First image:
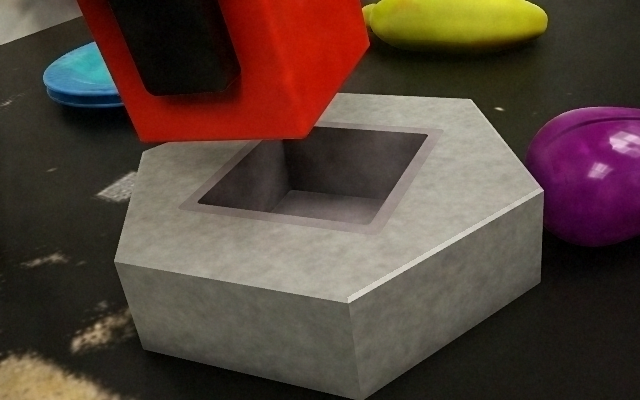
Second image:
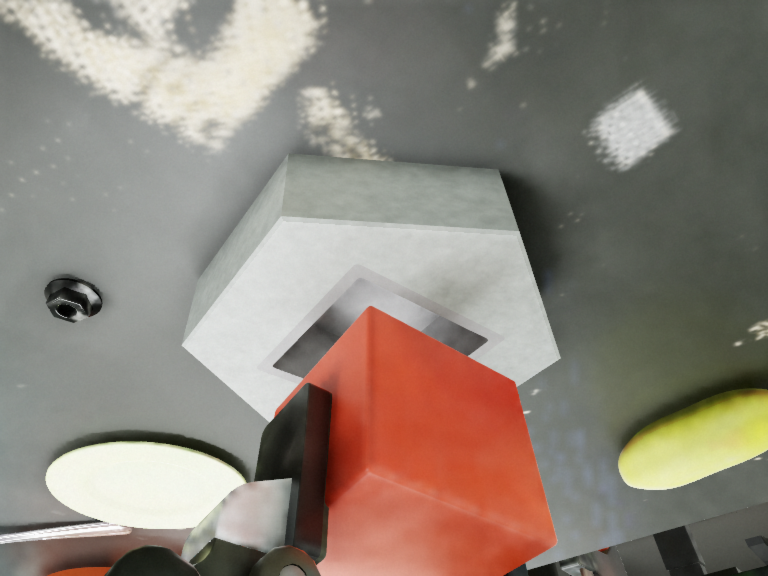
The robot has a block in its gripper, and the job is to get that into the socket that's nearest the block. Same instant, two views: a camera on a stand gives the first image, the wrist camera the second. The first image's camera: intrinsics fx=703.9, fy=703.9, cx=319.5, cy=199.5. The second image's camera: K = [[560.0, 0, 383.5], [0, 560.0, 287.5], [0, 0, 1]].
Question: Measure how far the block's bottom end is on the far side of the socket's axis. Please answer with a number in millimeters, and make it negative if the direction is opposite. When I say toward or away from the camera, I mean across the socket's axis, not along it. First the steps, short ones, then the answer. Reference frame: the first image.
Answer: The first image: leading end at [260, 93], socket at [317, 167]
The second image: leading end at [393, 395], socket at [379, 353]
Let g be the gap along the axis, d the offset away from the first image's camera, and s the offset to the right in the first image
s ≈ -11.8 mm
In the first image it looks 20.8 mm out along the axis: 0.89 g + 0.46 d + 0.02 s = 20.8
In the second image it looks 3.1 mm across the axis (right is positive): 0.99 d - 0.15 s = 3.1
Solving: g = 22.9 mm, d = 1.3 mm
So: 1.3
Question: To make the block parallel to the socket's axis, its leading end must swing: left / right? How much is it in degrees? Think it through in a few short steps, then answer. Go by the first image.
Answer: Leading end at [260, 93]
20 mm back along its center line: [235, 20]
If it were straight, that would be at [246, 16]
The difference has a component of 11.0 px left
At about 4.14 px/mm, that's 11.0 / 4.14 = 2.7 mm
Its rear end leans asin(2.7 / 20) = 8° that way, so its leading end points right
So: left, 8 deg
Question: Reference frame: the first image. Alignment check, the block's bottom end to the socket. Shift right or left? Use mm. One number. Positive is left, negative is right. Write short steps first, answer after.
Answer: Leading end at [260, 93], socket at [317, 167]
Gap along the axis ≈ 22.9 mm
Pushed straight in, it lands at [274, 171]
Its miss has a component of 43.5 px left
Scale that way ≈ 3.67 px/mm
Offset = 43.5 / 3.67 = 11.9 mm
So: -11.9
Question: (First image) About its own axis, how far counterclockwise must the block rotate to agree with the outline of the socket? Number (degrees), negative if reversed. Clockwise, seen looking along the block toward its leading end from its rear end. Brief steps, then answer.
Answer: Across its leading end, its midline runs from [186, 97] to [342, 88]
Matched to the socket, that would run from [188, 96] to [341, 89]
So it's rolled about 1° counterclockwise
So: -1
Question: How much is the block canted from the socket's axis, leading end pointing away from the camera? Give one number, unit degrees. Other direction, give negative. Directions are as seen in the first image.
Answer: 3
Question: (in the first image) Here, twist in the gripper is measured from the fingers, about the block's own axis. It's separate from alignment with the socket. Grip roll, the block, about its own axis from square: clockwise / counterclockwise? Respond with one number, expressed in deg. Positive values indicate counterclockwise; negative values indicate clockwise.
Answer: 1
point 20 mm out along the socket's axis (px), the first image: [307, 98]
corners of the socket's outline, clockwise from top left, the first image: [195, 203], [279, 123], [429, 134], [369, 225]
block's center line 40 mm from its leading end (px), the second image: [398, 540]
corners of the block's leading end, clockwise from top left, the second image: [369, 302], [516, 380], [411, 466], [274, 409]
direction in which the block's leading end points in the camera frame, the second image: [-0.01, -0.62, 0.79]
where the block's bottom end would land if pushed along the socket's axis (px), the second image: [388, 329]
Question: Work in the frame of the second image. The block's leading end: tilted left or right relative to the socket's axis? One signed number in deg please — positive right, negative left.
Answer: 2
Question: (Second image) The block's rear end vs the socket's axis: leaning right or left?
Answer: left
